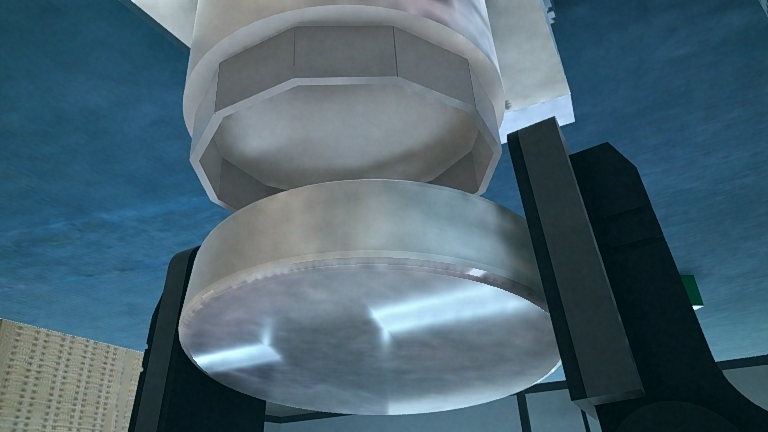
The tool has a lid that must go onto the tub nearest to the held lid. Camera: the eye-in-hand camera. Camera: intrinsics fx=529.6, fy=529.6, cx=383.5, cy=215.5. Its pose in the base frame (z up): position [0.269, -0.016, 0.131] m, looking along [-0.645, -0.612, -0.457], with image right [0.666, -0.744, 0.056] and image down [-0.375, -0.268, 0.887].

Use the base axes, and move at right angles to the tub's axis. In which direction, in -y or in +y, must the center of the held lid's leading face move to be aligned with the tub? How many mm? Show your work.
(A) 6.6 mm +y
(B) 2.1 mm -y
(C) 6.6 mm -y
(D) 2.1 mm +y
Move right ≈ -3.9 mm, along [0.65, -0.76, 0.00]
Move away from the camera ≈ -5.6 mm, along [-0.76, -0.65, 0.00]
y: -3.9 × -0.76 + -5.6 × -0.65 = 6.6 mm
=> A

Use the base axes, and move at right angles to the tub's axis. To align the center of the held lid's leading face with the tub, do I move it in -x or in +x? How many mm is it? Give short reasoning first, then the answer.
Move right ≈ -3.9 mm, along [0.65, -0.76, 0.00]
Move away from the camera ≈ -5.6 mm, along [-0.76, -0.65, 0.00]
x: -3.9 × 0.65 + -5.6 × -0.76 = 1.7 mm
=> +x, 1.7 mm

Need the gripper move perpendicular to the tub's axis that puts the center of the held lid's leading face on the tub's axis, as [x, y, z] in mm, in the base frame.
[1.7, 6.6, 0.0]

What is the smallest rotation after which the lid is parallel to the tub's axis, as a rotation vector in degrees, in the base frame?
[9, -4, 0]

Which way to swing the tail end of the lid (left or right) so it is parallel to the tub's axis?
Right

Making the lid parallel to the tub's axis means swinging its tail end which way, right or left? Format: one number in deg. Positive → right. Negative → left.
4

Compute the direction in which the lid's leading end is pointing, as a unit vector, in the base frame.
[-0.08, -0.15, -0.99]

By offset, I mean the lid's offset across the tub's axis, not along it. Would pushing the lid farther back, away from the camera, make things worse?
Yes

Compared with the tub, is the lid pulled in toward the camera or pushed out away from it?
Pushed out

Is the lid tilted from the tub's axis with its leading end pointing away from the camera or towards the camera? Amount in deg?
Away, 9°
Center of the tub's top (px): [349, 178]
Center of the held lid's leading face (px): [377, 289]
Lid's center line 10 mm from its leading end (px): [376, 346]
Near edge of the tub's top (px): [341, 72]
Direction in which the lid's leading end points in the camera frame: [0.01, -0.81, 0.59]
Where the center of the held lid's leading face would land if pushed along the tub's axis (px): [372, 193]
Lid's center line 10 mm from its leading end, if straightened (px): [380, 349]
